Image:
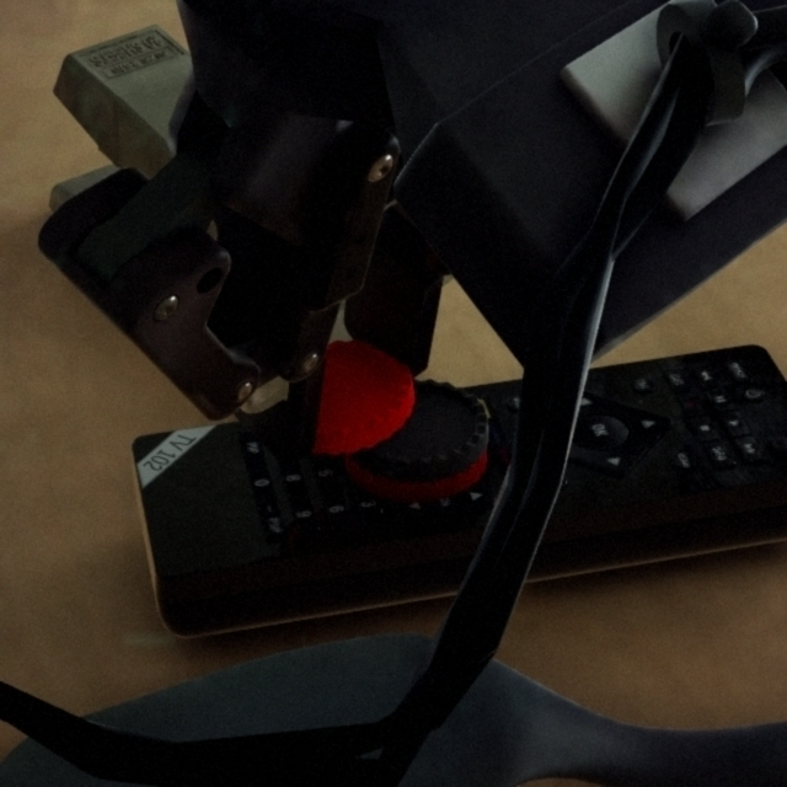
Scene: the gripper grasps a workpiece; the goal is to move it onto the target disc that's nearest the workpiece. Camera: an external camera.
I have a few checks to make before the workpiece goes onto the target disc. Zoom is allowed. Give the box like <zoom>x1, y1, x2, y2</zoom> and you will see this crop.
<zoom>140, 190, 630, 680</zoom>
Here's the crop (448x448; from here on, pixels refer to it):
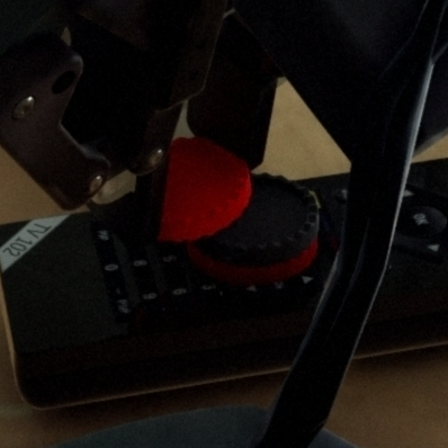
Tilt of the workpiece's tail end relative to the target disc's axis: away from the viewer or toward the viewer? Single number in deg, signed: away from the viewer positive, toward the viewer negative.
-5
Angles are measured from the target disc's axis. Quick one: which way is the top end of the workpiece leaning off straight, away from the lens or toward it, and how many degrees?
Toward the lens, 5°
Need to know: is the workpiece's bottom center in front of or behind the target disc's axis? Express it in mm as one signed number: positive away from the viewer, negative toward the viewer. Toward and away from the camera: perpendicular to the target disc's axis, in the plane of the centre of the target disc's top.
-5.2
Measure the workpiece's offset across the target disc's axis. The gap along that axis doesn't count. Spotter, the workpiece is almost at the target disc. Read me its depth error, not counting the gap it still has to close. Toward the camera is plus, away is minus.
+5.2 mm
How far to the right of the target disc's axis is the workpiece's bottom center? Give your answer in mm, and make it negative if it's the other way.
-16.7
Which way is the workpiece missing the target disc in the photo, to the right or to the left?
It's missing it to the left.
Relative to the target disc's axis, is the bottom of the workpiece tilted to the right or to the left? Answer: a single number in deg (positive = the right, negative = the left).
7
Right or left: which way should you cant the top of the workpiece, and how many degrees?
Right, 7 degrees
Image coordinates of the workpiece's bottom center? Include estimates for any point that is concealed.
[185, 198]
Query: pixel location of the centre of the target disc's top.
[253, 208]
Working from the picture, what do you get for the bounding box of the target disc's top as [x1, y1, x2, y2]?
[188, 171, 318, 247]
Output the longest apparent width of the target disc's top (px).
130 px
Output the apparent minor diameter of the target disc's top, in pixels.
76 px
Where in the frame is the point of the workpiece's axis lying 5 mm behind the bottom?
[182, 182]
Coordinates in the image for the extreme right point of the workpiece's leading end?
[251, 189]
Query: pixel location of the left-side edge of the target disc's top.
[186, 211]
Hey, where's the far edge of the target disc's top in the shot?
[250, 170]
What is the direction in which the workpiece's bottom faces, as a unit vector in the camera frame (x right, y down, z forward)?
[0.14, 0.75, 0.64]
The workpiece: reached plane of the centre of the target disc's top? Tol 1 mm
no
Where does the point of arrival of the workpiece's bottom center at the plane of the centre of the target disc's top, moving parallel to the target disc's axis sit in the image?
[186, 223]
